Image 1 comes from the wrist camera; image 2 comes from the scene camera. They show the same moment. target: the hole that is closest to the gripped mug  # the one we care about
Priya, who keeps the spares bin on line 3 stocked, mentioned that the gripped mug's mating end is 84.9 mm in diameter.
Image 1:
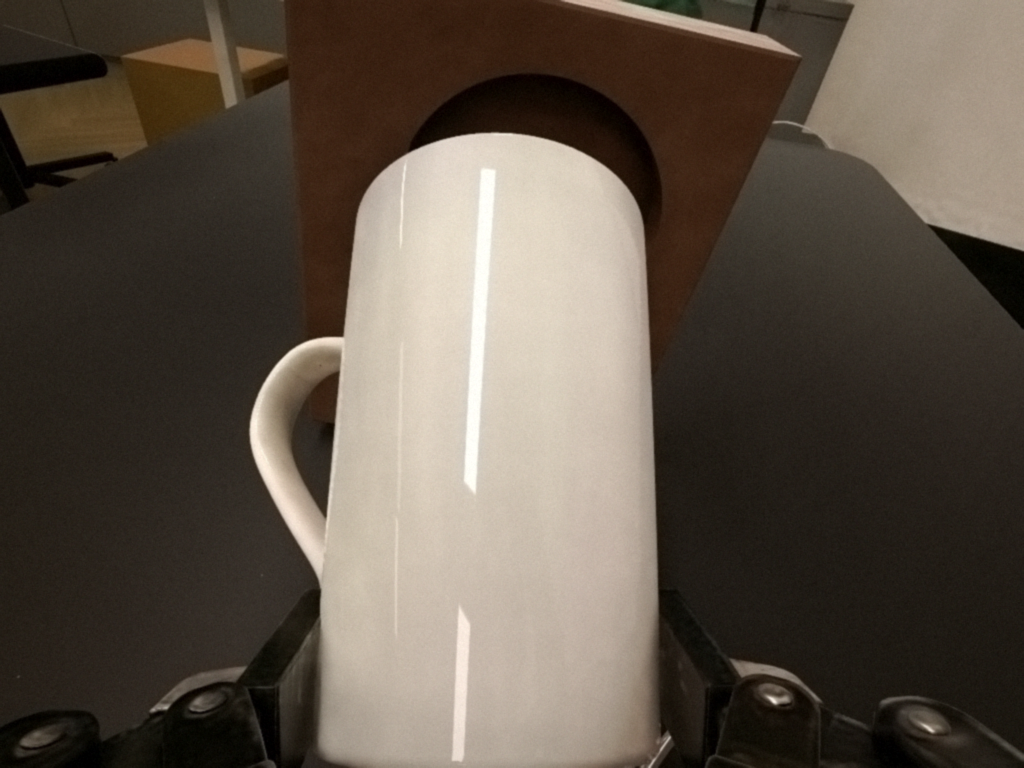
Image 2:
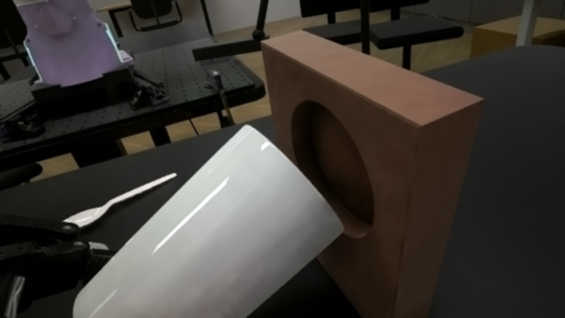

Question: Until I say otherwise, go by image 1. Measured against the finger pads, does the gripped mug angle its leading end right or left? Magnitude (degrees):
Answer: right, 2°
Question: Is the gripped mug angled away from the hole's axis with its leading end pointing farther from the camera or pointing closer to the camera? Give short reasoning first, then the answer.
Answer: If it were straight, the gripped mug would be seen about 27° from end-on
It's seen about 50° from end-on
Its tail end leans 50 - 27 = 23° farther from the camera, so its leading end points closer to the camera
=> closer
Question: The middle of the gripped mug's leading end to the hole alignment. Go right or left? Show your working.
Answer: Leading end at [500, 248], hole at [527, 220]
Gap along the axis ≈ 18.0 mm
Pushed straight in, it lands at [502, 222]
Its miss has a component of 25.1 px left
Scale that way ≈ 3.06 px/mm
Offset = 25.1 / 3.06 = 8.2 mm
=> right
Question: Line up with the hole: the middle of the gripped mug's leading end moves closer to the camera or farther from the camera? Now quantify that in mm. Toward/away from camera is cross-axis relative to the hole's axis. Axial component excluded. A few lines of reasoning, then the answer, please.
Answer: Image 1: leading end at [500, 248], hole at [527, 220]
Image 2: leading end at [293, 177], hole at [326, 170]
Let g be the gap along the axis, d the offset away from image 1's camera, and s the offset to the right in image 1
s ≈ -8.2 mm
In image 1 it looks 8.0 mm out along the axis: 0.42 g + 0.91 d + 0.05 s = 8.0
In image 2 it looks 19.4 mm out along the axis: 0.91 g + 0.23 d - 0.34 s = 19.4
Solving: g = 18.0 mm, d = 0.9 mm
=> closer, 0.9 mm
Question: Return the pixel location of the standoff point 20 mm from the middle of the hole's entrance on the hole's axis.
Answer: [527, 249]
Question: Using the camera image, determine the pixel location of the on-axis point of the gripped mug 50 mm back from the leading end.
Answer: [496, 397]
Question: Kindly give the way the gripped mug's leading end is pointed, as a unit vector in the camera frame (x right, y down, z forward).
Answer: [0.01, -0.90, 0.45]
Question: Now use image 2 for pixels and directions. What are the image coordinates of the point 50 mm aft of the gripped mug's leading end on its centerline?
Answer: [231, 235]
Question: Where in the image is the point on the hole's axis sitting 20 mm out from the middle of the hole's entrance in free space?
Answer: [297, 183]
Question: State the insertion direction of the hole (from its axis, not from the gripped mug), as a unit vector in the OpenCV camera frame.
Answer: [0.88, -0.36, 0.31]
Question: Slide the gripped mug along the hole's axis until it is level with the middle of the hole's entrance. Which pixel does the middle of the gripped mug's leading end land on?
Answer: [319, 166]
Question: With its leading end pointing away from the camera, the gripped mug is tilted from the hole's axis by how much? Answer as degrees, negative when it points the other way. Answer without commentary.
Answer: -12
